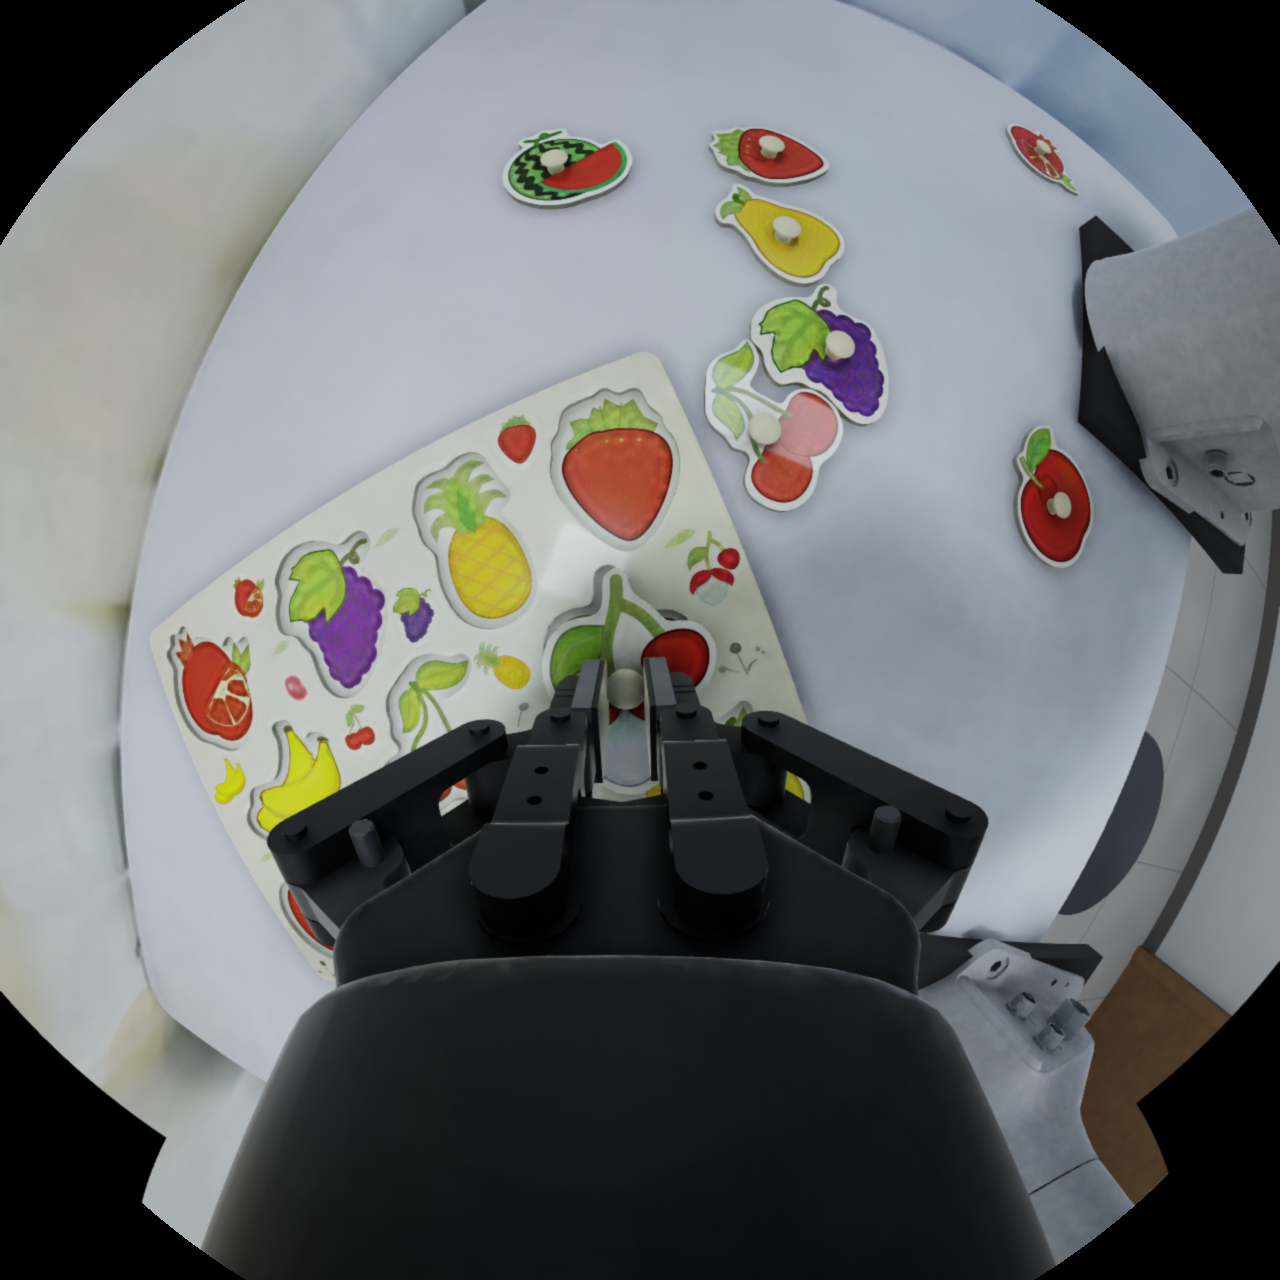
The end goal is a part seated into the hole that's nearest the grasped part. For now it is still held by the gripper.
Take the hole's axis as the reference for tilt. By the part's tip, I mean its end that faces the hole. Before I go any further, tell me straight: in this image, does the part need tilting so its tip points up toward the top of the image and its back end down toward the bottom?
No
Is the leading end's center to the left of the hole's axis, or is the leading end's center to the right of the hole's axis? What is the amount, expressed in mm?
4 mm right
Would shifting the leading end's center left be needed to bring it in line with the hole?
yes
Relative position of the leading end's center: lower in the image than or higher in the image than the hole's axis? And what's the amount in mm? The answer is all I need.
1 mm lower
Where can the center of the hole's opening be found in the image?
(613, 671)
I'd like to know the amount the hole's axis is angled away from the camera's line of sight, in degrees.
9.9
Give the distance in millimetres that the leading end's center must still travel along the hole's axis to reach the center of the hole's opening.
Can't tell exactly from nearly end-on: probably 22 to 43 mm. A side view would help.
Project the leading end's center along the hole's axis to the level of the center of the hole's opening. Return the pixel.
(623, 673)
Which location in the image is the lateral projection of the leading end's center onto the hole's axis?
(610, 685)
